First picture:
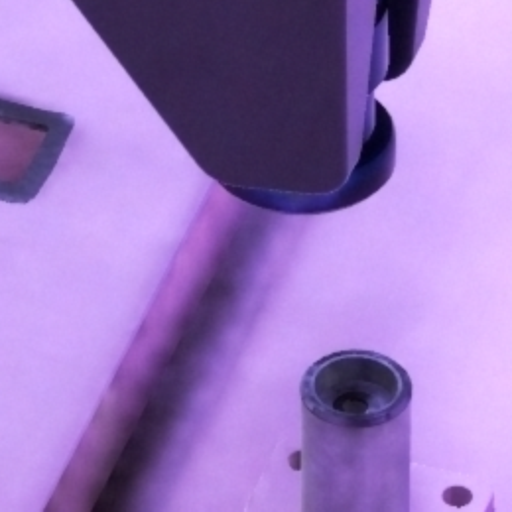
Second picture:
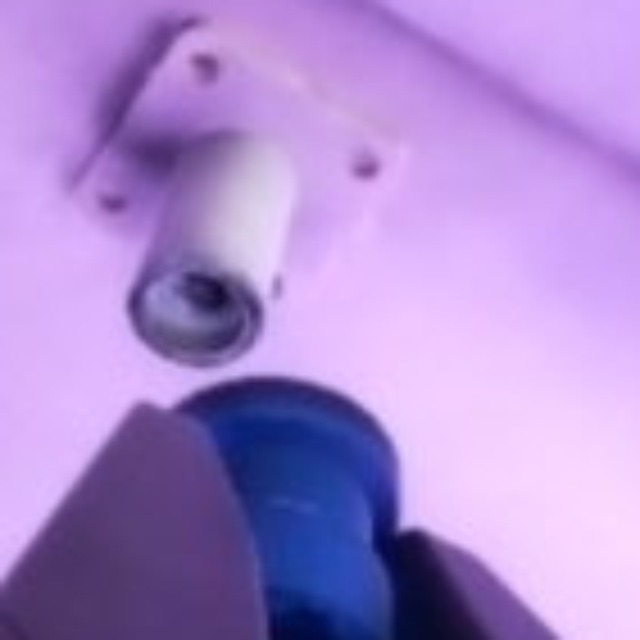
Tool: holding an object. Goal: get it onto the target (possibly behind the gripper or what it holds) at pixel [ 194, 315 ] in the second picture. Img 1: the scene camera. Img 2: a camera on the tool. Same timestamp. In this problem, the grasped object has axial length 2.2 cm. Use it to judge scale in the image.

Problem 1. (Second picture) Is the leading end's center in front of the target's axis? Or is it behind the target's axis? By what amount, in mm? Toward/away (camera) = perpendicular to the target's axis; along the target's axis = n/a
in front, 3.9 mm
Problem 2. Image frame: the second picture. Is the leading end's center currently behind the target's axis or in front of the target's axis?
in front
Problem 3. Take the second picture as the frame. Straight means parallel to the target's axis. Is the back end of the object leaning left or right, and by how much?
Right, 5°
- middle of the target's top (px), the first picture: (356, 384)
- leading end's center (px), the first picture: (303, 164)
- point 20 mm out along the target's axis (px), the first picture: (357, 180)
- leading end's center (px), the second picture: (270, 472)
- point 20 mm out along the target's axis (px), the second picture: (123, 547)
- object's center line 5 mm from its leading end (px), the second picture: (265, 540)
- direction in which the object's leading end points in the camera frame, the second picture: [0.00, -0.51, 0.86]
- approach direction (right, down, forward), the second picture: [0.09, -0.50, 0.86]
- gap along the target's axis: 16.1 mm
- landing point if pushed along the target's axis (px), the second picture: (310, 291)
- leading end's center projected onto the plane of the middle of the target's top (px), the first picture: (302, 327)
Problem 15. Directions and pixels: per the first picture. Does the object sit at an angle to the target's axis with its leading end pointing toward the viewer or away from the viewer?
toward
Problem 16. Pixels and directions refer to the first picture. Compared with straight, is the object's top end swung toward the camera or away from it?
The top end is swung away from the camera.
